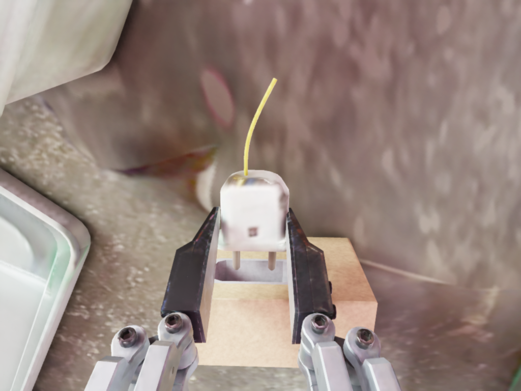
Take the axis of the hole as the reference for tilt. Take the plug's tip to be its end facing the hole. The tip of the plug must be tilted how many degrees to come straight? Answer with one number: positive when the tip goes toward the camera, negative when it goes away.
+9.0°

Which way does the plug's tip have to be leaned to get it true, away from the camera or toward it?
Toward

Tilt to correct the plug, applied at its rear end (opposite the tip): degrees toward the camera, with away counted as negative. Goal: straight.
-9.0°
